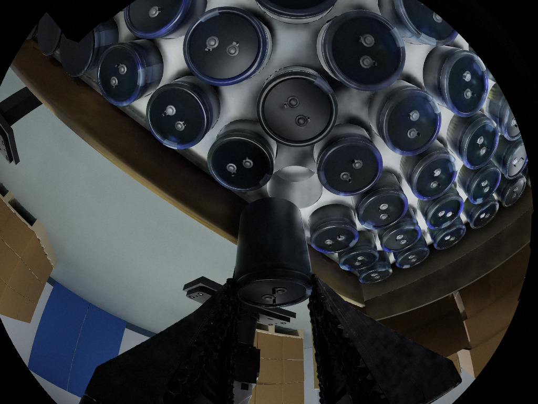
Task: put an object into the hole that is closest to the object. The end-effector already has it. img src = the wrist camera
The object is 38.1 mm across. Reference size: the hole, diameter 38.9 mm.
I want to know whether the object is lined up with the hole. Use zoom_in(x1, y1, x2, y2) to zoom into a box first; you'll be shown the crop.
zoom_in(170, 110, 400, 340)
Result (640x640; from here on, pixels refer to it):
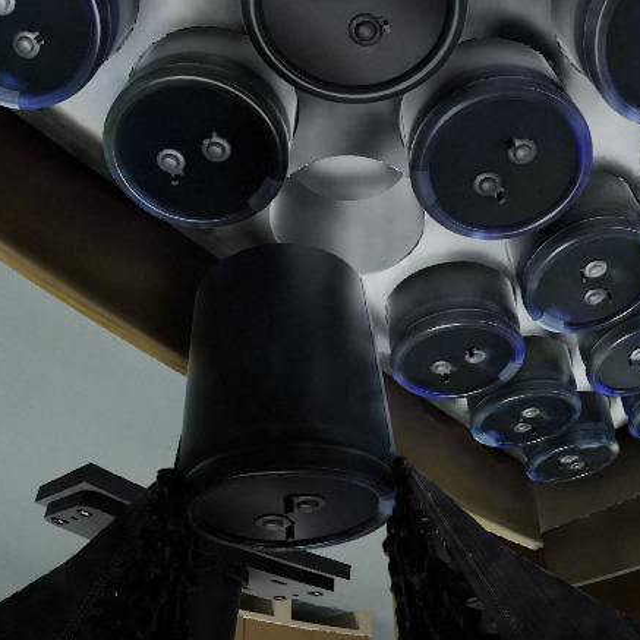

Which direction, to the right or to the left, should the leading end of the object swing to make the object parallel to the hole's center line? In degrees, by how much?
Right, 7°

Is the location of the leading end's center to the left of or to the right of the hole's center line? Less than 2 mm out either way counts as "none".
Left

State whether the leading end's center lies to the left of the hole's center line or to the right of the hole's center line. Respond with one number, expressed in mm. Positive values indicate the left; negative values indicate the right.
14

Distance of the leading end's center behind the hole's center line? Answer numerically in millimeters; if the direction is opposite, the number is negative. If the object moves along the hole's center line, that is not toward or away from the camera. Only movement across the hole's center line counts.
2

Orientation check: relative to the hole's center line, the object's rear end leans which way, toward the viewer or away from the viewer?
Toward
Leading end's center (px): (281, 305)
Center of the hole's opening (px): (347, 221)
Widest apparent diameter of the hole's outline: 153 px
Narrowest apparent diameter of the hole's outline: 118 px
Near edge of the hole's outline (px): (354, 156)
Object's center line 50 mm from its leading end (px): (290, 518)
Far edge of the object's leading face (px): (280, 358)
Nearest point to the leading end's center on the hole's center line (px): (346, 302)
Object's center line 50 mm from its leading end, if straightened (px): (252, 521)
